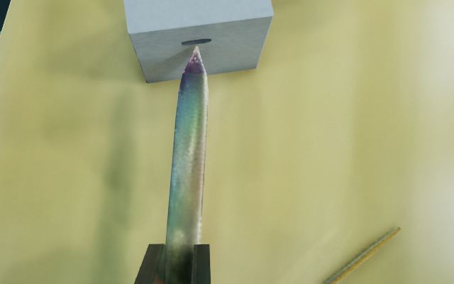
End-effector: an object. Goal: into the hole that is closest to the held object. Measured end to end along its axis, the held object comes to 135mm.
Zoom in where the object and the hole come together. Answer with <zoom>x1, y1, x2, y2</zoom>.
<zoom>140, 10, 270, 140</zoom>
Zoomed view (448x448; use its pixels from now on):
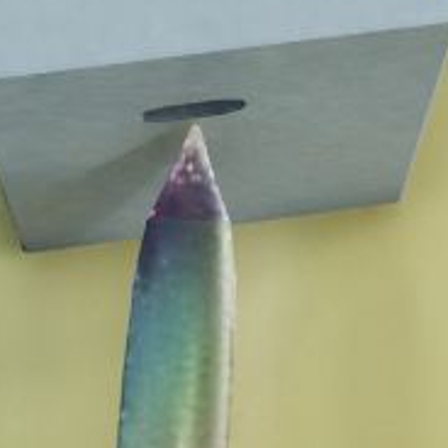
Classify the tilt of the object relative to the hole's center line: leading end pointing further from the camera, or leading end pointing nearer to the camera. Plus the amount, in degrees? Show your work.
If it were straight, the object would be seen about 62° from end-on
It's seen about 62° from end-on
Its rear end leans 62 - 62 = 0°
So: 0 degrees
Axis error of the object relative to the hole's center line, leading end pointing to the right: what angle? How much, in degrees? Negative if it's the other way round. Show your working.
Leading end at (195, 124)
30 mm back along its center line: (181, 322)
If it were straight, that would be at (229, 320)
The difference has a component of 47.9 px to the left
At about 7.22 px/mm, that's 47.9 / 7.22 = 6.6 mm
Its rear end leans asin(6.6 / 30) = 13° that way, so its leading end points to the right
So: 13
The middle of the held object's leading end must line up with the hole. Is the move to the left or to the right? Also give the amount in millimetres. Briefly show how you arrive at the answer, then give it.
Leading end at (195, 124), hole at (193, 110)
Gap along the axis ≈ 1.7 mm
Pushed straight in, it lands at (194, 114)
Its miss has a component of 0.2 px to the right
Scale that way ≈ 6.95 px/mm
Offset = 0.2 / 6.95 = 0.0 mm
So: 0.0 mm
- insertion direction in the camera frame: [-0.17, -0.96, 0.22]
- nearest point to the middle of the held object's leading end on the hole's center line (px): (195, 121)
